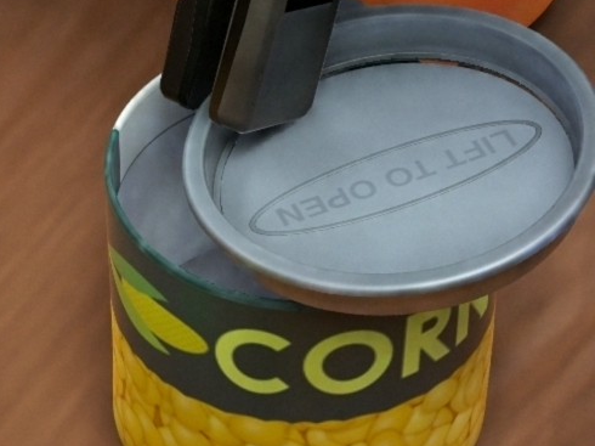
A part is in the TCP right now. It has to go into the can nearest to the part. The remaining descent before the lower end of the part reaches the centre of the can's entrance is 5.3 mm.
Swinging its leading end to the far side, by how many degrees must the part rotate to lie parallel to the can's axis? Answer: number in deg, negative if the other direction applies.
+1

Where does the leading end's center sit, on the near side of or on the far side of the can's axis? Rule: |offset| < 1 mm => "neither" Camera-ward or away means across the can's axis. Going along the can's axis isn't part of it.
Near side

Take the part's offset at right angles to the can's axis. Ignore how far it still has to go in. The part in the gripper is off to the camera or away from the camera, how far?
To the camera, 10.0 mm.

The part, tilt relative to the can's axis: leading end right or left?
Right

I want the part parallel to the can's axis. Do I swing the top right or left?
Right

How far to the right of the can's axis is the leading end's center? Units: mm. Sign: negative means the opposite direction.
+14.8

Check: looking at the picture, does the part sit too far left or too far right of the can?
Too far right
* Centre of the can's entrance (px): [304, 164]
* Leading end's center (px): [396, 185]
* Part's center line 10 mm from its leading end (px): [391, 137]
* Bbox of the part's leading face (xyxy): [207, 63, 588, 317]
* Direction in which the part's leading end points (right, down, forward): [0.14, 0.74, 0.66]
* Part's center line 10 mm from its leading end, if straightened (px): [398, 138]
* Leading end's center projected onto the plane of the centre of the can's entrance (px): [395, 210]
